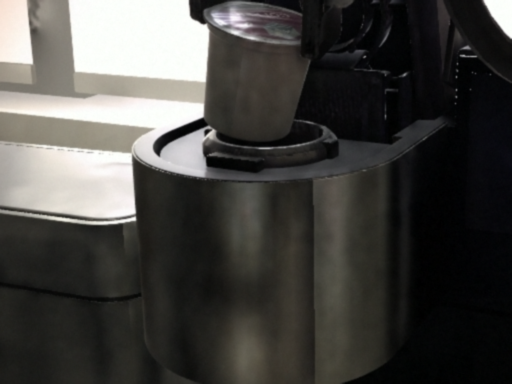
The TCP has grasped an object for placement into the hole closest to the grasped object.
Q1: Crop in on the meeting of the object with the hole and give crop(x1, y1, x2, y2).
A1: crop(110, 0, 380, 270)
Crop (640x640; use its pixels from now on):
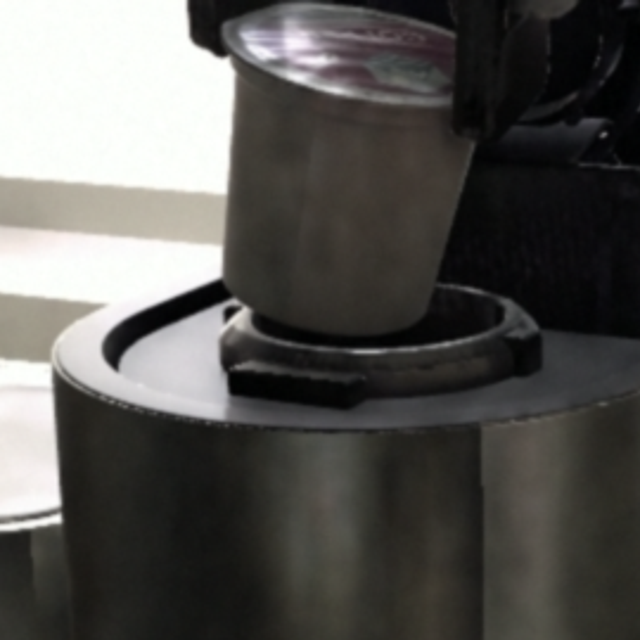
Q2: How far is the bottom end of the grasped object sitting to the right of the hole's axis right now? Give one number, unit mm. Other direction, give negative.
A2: -9.5
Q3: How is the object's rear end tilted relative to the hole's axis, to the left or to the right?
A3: right
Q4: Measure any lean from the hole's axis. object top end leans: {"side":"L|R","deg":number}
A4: {"side":"R","deg":11.0}
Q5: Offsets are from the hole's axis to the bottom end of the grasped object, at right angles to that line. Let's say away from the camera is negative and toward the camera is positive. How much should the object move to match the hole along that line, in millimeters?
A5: -4.3 mm
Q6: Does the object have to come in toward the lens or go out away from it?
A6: out
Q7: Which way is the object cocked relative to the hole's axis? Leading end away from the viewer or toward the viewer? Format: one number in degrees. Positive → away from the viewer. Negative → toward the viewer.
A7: 10.3
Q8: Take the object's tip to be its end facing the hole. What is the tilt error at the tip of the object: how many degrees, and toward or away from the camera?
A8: 10.3° away from the camera
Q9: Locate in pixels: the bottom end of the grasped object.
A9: (324, 291)
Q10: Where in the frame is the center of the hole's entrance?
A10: (378, 314)
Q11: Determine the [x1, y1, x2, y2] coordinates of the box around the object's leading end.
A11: [220, 247, 426, 338]
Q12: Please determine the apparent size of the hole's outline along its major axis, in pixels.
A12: 254 px
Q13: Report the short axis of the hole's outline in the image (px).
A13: 63 px
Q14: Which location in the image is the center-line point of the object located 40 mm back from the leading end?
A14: (361, 78)
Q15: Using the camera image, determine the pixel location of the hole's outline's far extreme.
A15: (376, 284)
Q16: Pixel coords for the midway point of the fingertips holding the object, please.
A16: (364, 82)
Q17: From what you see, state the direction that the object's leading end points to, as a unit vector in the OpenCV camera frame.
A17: [-0.16, 0.87, 0.46]
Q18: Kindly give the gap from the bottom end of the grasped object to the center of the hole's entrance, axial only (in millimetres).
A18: 5.7 mm
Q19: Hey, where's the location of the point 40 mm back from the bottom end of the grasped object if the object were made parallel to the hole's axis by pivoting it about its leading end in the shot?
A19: (317, 65)
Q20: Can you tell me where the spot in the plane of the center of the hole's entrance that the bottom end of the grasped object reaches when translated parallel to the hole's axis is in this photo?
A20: (325, 322)
